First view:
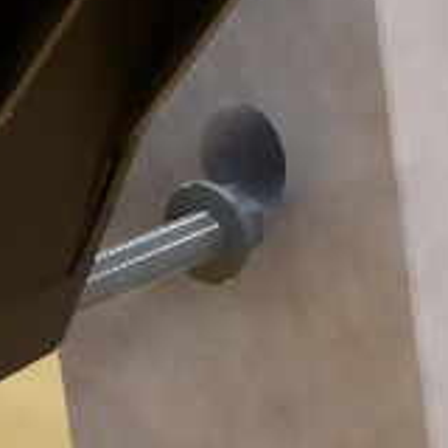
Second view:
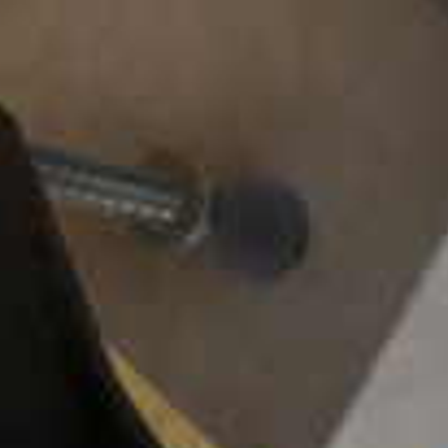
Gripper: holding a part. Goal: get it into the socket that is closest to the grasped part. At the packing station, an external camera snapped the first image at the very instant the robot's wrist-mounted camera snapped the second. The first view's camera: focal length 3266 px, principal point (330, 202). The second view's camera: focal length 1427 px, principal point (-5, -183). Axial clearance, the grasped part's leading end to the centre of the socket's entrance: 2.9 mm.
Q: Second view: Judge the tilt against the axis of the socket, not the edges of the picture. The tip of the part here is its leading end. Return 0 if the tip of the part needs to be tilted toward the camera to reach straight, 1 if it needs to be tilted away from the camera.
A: 1

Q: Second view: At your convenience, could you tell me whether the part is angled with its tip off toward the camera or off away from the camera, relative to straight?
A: Toward

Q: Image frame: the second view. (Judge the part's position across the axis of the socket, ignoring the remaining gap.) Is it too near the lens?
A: No

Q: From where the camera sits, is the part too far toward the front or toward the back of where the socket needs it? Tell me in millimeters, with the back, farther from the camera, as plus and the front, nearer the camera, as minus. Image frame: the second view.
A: +5.7 mm

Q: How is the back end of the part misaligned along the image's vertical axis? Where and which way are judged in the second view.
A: Tilted down
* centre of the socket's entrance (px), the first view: (242, 158)
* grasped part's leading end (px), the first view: (241, 218)
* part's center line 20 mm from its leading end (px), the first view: (113, 273)
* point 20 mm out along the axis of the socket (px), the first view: (103, 200)
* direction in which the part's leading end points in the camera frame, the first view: [0.60, -0.26, 0.76]
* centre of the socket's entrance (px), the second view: (259, 228)
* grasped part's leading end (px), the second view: (200, 208)
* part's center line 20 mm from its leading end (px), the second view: (70, 177)
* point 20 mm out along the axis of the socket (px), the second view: (145, 191)
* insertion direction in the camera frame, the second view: [0.66, 0.37, 0.65]
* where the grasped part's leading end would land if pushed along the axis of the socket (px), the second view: (216, 213)
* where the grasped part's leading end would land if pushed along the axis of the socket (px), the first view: (260, 212)
